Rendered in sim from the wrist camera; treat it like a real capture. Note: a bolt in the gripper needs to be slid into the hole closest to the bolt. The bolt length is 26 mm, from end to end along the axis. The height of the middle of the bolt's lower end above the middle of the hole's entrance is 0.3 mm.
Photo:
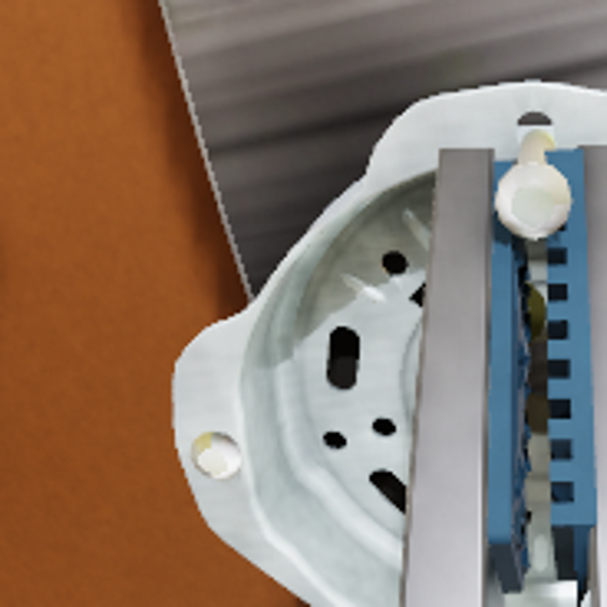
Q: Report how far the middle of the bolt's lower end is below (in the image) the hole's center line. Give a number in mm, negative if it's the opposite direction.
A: 2
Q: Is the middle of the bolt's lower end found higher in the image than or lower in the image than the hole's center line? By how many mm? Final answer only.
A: 2 mm lower
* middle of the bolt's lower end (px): (538, 144)
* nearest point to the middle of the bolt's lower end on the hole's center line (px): (534, 130)
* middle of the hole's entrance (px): (534, 130)
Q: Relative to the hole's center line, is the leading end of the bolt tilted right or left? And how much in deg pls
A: 0.9 degrees right
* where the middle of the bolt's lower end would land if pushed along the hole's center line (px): (538, 143)
